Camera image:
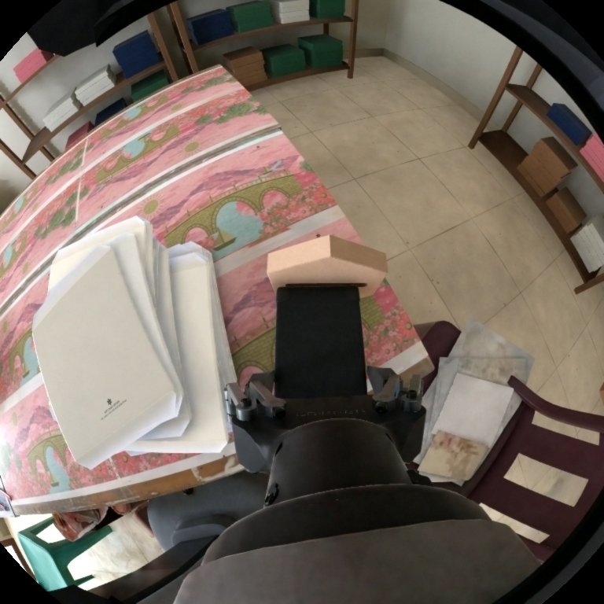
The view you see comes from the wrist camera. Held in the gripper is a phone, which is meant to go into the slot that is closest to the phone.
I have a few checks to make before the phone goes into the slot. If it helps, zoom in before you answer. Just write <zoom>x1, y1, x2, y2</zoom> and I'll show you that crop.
<zoom>210, 260, 400, 450</zoom>
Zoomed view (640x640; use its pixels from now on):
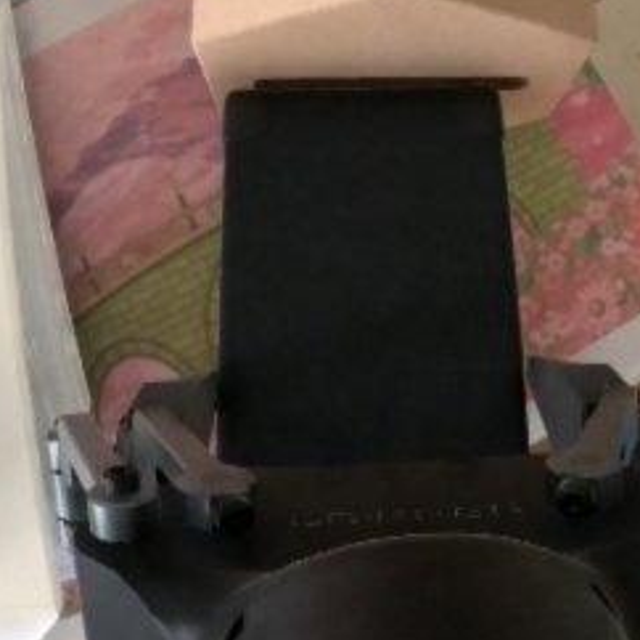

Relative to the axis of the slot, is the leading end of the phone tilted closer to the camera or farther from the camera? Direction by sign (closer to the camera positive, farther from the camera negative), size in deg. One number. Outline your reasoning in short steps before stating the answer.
If it were straight, the phone would be seen about 70° from end-on
It's seen about 60° from end-on
Its tail end leans 70 - 60 = 10° closer to the camera, so its leading end points farther from the camera
Answer: -10
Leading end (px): (361, 89)
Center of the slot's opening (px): (392, 84)
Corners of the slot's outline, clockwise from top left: (250, 78), (533, 76), (526, 90), (254, 92)
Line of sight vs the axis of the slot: 69 degrees
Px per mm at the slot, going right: 3.4
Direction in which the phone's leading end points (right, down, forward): [-0.01, -0.89, 0.45]
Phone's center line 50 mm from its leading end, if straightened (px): (364, 260)
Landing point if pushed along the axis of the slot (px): (361, 84)
